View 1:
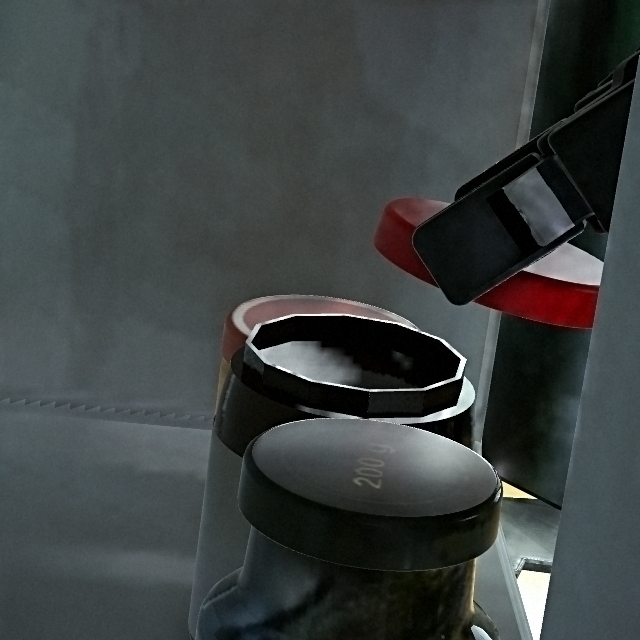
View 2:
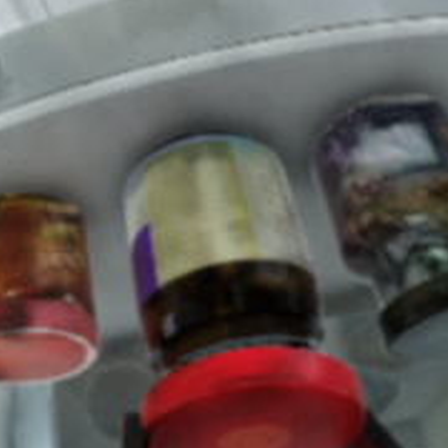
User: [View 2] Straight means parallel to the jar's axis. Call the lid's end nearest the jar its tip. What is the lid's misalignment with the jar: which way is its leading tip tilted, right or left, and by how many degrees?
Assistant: Right, 4 degrees

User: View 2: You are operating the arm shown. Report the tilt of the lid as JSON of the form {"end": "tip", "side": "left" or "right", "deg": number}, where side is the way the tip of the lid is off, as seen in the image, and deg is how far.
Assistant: {"end": "tip", "side": "right", "deg": 4}

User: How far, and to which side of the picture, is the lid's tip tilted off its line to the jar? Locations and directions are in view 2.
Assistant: 4° to the right

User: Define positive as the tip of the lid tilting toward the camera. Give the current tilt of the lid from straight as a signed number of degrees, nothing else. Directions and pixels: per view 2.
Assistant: -11

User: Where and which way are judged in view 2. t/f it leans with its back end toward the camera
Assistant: true

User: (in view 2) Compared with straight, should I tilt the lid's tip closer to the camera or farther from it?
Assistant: Closer to the camera.

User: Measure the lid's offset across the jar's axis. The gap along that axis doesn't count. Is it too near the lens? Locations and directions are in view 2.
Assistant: Yes

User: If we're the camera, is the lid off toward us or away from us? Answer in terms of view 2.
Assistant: toward us

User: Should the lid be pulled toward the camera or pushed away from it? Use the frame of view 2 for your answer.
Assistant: pushed
